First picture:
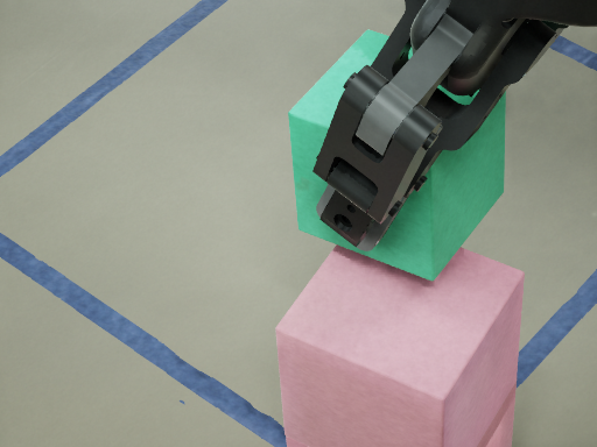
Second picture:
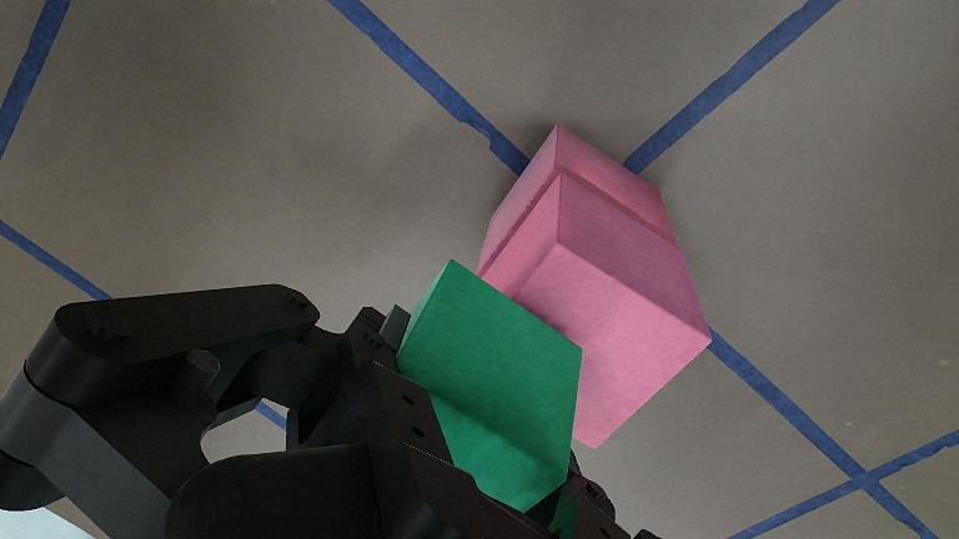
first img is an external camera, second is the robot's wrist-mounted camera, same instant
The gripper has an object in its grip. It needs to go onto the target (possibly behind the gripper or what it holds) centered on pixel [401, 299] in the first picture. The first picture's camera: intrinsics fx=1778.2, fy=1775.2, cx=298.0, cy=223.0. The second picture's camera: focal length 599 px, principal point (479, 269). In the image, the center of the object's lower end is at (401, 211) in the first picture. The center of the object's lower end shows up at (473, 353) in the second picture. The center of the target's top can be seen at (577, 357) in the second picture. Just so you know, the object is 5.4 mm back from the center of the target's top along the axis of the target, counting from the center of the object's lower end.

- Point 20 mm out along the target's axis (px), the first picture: (401, 257)
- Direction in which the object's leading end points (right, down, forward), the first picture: [0.06, 0.73, 0.68]
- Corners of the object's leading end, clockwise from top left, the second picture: (451, 256), (584, 348), (492, 434), (374, 357)
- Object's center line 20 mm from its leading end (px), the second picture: (457, 396)
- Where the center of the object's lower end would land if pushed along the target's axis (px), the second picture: (476, 343)
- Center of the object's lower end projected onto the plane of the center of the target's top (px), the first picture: (401, 222)
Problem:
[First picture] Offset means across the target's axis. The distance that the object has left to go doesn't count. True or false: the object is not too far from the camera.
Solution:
False
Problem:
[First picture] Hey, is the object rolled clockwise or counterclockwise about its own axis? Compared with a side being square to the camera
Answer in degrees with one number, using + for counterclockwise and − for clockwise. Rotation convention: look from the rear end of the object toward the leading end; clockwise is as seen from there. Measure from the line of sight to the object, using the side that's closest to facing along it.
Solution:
-31
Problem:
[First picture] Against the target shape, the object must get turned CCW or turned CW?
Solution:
CCW
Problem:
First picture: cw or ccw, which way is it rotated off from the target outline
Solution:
cw
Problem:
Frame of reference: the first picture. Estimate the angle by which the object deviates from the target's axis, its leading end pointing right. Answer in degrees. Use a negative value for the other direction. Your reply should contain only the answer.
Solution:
1
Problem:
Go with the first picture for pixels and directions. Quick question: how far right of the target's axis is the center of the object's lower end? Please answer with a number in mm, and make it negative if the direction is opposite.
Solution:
0.2
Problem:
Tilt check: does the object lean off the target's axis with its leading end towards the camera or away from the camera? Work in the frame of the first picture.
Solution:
Towards
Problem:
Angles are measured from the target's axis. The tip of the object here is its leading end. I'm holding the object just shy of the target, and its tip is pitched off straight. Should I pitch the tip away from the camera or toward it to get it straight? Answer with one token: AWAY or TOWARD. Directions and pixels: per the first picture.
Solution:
AWAY
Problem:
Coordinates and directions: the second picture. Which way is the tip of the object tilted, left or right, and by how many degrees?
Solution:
Right, 5 degrees
